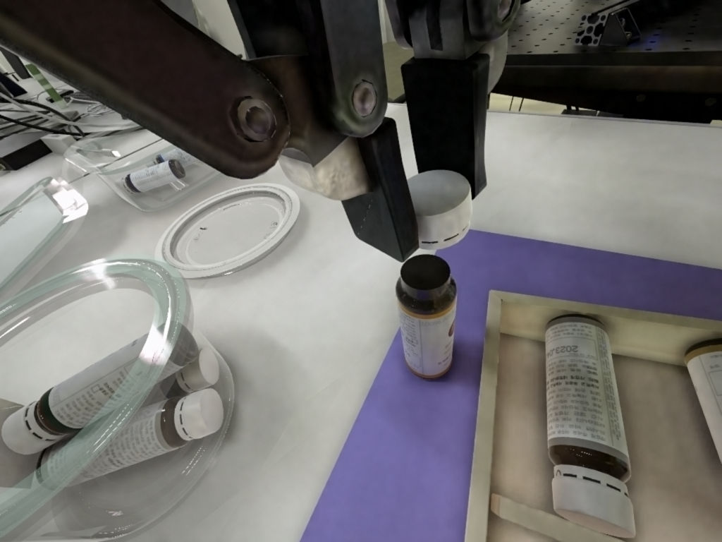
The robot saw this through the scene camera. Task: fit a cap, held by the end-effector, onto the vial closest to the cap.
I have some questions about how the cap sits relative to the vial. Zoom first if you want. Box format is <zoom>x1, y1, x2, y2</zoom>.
<zoom>390, 170, 570, 350</zoom>
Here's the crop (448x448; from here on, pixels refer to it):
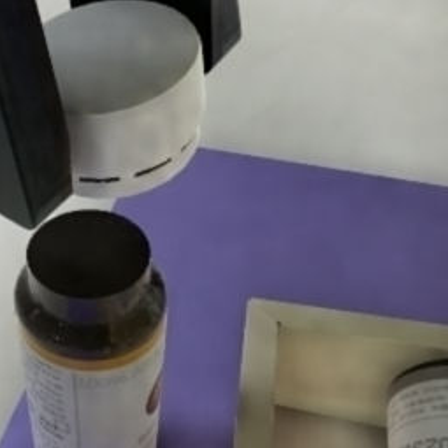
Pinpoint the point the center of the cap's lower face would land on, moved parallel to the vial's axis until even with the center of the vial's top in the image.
(113, 255)
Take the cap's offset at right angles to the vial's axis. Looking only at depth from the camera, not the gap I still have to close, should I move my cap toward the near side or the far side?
Toward the far side.
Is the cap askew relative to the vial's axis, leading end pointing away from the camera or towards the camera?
Away
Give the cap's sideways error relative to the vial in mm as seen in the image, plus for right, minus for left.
+3.8 mm
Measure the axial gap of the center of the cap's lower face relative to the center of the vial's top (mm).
21.8 mm
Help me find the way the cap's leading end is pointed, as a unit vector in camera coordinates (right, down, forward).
[0.28, 0.63, 0.73]
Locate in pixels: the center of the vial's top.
(87, 251)
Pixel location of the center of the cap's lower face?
(112, 139)
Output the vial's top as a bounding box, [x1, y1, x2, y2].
[26, 209, 150, 298]
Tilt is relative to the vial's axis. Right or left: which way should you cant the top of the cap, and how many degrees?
Right, 5 degrees
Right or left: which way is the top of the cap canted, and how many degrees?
Left, 5 degrees
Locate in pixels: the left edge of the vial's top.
(25, 253)
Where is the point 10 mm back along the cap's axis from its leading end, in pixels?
(104, 76)
